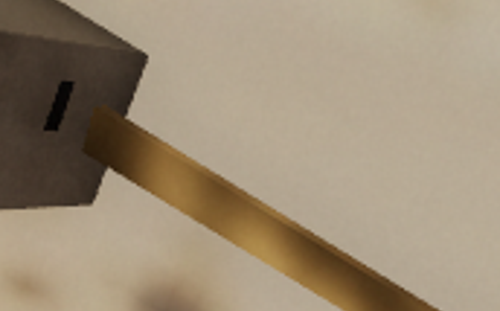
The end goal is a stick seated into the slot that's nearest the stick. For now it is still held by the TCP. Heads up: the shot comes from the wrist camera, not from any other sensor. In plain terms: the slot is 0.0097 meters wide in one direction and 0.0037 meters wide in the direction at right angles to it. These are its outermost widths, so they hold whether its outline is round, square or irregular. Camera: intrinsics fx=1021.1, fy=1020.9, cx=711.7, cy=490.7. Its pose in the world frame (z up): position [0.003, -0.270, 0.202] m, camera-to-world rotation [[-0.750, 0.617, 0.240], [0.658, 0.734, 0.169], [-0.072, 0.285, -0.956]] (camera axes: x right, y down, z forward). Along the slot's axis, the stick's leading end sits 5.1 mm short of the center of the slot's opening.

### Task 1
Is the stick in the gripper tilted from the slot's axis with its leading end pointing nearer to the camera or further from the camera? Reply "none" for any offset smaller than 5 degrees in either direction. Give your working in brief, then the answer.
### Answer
If it were straight, the stick would be seen about 60° from end-on
It's seen about 60° from end-on
Its rear end leans 60 - 60 = 0°
So: none

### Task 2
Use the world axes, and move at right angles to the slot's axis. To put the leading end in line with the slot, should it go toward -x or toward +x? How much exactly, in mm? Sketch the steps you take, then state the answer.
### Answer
Move toward the bottom of the picture ≈ -0.3 mm, along [0.91, 0.29, 0.29]
Move further from the camera ≈ -3.2 mm, along [0.28, 0.09, -0.96]
x: -0.3 × 0.91 + -3.2 × 0.28 = -1.2 mm
So: 1.2 mm -x

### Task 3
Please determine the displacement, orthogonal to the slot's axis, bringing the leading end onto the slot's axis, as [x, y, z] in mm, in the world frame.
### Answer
[-1.1, -0.4, 3.0]

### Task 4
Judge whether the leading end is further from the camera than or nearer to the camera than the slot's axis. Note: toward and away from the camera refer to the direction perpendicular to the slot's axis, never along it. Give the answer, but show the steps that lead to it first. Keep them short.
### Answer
Leading end at (93, 128), slot at (59, 106)
Gap along the axis ≈ 5.1 mm
Pushed straight in, it lands at (68, 113)
Its miss has a component of 11.3 px further from the camera
Scale that way ≈ 3.57 px/mm
Offset = 11.3 / 3.57 = 3.2 mm
So: further

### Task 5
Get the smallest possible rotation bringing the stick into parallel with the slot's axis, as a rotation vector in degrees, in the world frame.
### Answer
[-1, 0, 0]
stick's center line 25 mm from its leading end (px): (215, 203)
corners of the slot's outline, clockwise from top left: (61, 80), (75, 81), (57, 131), (43, 130)
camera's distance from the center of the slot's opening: 22.7 cm
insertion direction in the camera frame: [-0.85, -0.52, -0.09]
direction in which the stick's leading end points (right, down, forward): [-0.85, -0.52, -0.08]
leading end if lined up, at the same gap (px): (85, 122)
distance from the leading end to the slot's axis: 3.2 mm
